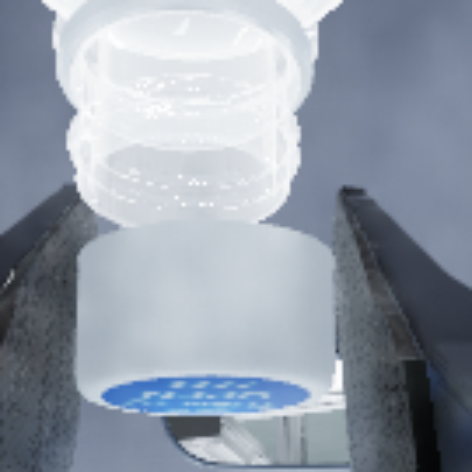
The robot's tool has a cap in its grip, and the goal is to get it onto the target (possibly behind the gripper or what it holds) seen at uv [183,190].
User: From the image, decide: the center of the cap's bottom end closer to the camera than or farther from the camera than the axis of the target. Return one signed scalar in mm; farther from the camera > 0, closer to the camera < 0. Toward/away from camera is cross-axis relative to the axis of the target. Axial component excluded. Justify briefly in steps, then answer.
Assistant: Leading end at (206, 262), target at (183, 190)
Gap along the axis ≈ 4.9 mm
Pushed straight on, it lands at (206, 226)
Its miss has a component of 36.6 px farther from the camera
Scale that way ≈ 4.01 px/mm
Offset = 36.6 / 4.01 = 9.1 mm
Answer: +9.1

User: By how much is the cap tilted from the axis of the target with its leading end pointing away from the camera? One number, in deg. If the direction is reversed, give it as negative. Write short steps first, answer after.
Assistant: If it were straight, the cap would be seen about 64° from end-on
It's seen about 72° from end-on
Its back end leans 72 - 64 = 8° farther from the camera, so its leading end points closer to the camera
Answer: -8

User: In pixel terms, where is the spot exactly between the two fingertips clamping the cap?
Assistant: (206, 167)

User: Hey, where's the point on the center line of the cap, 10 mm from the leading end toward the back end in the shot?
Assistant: (206, 342)

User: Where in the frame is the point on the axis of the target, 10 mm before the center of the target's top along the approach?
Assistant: (182, 267)

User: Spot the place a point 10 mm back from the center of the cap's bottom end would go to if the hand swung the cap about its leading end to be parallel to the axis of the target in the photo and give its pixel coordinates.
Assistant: (206, 338)
